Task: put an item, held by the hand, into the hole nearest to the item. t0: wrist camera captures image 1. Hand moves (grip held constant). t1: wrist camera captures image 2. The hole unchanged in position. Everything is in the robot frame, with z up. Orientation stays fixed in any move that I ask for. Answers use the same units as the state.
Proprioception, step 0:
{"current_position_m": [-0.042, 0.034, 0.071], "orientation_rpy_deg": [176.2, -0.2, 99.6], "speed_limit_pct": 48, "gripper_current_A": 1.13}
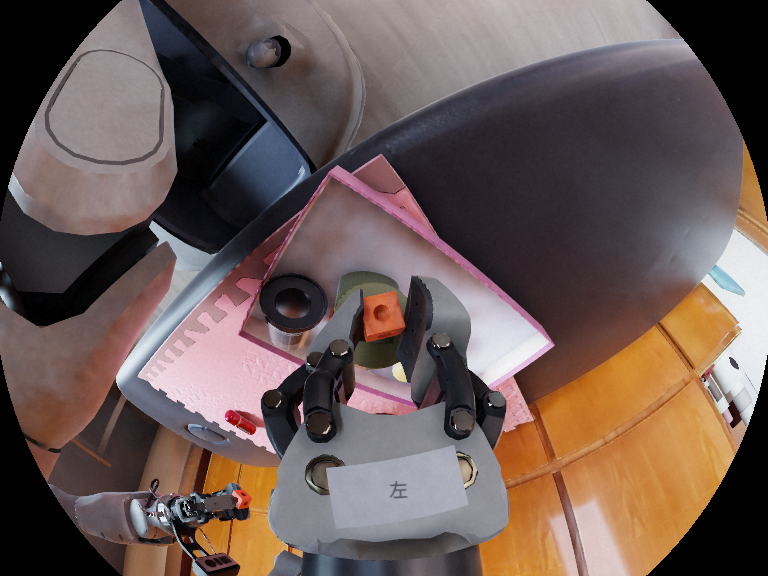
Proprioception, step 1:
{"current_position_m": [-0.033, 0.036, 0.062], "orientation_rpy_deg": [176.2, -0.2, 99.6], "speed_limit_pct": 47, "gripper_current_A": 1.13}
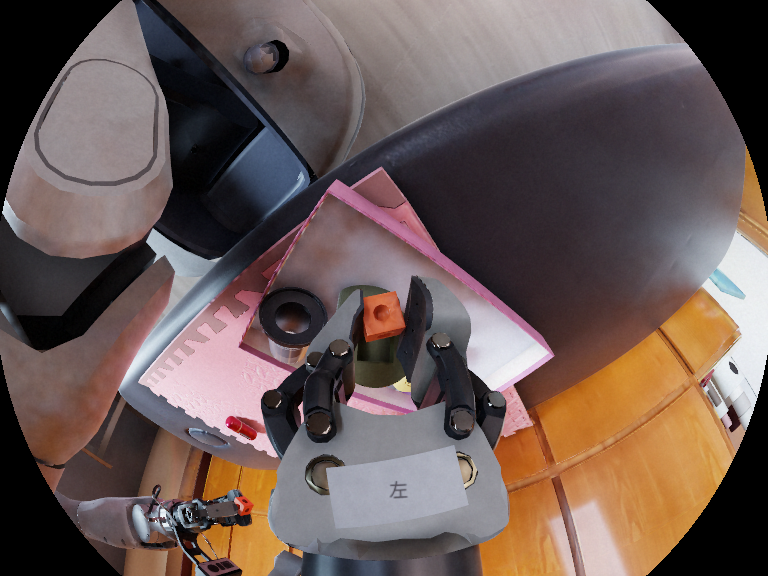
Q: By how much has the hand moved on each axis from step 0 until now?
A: [0.009, 0.002, -0.009]

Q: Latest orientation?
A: [176.2, -0.2, 99.6]

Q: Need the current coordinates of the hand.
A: [-0.033, 0.036, 0.062]
